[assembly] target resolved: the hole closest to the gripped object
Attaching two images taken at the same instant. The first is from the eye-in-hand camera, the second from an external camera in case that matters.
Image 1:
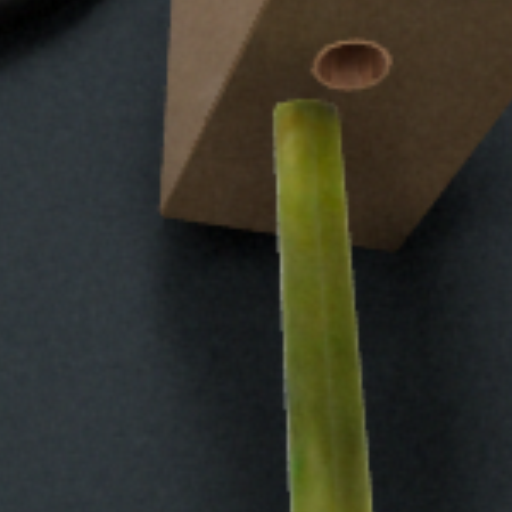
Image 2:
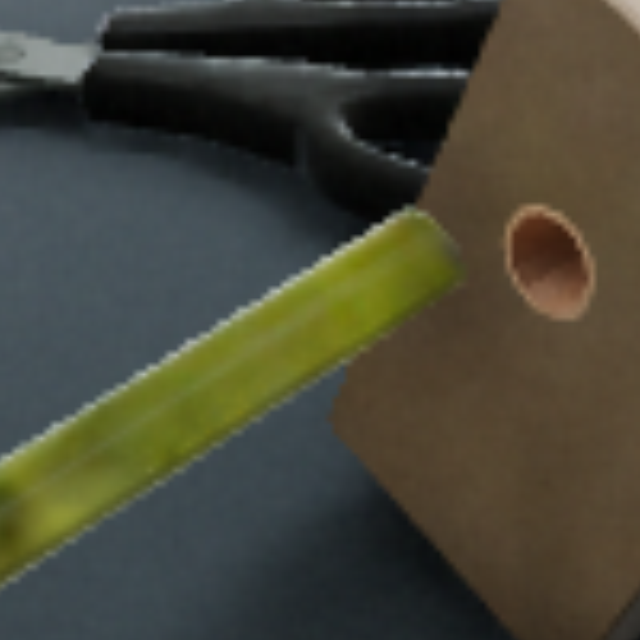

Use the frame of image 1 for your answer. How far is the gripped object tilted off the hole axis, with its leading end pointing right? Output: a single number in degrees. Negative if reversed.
1
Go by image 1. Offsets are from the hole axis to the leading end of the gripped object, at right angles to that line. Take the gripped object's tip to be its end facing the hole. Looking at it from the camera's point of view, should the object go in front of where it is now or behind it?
behind
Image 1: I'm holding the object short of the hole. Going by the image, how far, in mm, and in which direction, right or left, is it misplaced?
6 mm, left
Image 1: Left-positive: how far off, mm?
6 mm
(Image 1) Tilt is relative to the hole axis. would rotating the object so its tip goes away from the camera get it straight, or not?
yes
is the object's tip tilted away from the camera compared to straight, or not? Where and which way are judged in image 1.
no
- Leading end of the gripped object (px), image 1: (305, 103)
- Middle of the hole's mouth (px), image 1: (351, 65)
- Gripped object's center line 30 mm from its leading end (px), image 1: (320, 392)
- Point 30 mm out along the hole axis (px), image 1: (377, 316)
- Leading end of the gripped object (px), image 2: (440, 242)
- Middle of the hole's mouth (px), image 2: (548, 263)
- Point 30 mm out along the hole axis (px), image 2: (264, 420)
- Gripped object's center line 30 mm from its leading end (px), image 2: (146, 438)
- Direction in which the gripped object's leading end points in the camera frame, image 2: [0.73, -0.53, 0.42]
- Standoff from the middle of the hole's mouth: 6 mm
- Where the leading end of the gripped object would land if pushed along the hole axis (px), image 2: (496, 213)
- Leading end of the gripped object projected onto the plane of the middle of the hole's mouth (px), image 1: (302, 58)
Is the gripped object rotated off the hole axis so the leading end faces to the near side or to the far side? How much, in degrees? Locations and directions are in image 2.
Near side, 5°
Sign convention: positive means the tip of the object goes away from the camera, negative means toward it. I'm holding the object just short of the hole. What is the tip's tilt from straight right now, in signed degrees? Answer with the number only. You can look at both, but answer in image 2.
-5
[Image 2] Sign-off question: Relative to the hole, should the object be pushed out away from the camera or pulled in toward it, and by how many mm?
In toward the camera, 3 mm
